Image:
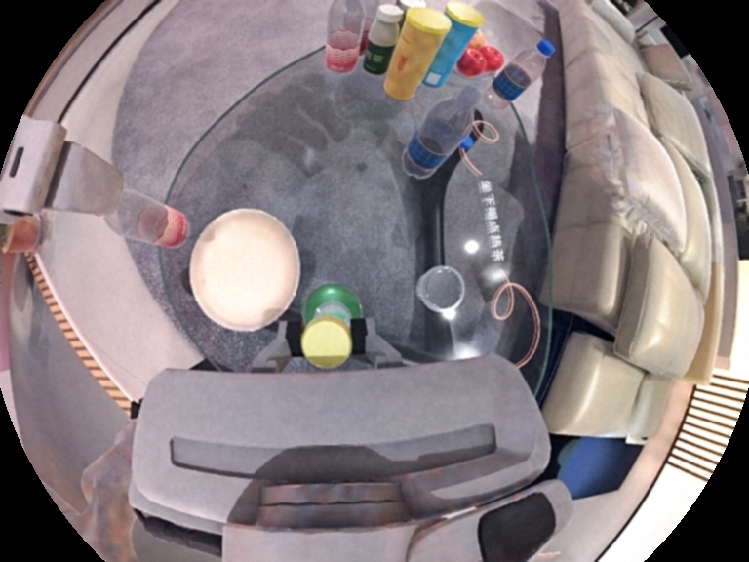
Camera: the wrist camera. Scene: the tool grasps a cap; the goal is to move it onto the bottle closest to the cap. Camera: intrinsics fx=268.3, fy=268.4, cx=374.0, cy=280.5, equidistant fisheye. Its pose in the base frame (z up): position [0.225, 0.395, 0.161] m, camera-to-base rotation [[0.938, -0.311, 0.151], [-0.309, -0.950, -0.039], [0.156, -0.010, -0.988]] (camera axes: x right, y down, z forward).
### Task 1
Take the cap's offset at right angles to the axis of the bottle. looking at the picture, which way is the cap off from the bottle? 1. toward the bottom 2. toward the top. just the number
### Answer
1
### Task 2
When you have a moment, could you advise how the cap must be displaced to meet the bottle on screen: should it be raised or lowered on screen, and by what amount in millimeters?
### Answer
Raised, 4.3 mm
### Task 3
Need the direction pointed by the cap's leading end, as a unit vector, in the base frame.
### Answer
[0.02, -0.02, -1.00]
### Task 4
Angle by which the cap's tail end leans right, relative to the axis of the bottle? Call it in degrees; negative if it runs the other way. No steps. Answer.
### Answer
-1
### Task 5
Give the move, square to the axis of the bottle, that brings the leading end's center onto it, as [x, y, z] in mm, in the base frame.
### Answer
[4.7, 3.0, 0.0]
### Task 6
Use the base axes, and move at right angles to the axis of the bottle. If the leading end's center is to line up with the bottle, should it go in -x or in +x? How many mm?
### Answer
4.7 mm +x
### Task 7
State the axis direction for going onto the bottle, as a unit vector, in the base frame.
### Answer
[0.00, 0.00, -1.00]
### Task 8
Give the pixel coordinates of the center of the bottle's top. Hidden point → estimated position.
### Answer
(332, 323)
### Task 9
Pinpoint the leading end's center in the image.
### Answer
(327, 338)
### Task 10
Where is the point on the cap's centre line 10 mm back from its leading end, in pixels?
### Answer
(326, 341)
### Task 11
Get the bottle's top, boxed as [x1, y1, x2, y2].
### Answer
[316, 307, 349, 339]
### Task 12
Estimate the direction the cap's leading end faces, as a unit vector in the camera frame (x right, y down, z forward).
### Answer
[-0.13, 0.02, 0.99]
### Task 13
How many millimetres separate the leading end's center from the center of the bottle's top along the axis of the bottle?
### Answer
Unclear from nearly end-on: roughly 33 to 55 mm. A look from the side would help.
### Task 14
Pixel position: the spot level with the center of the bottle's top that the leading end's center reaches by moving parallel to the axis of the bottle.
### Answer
(328, 328)
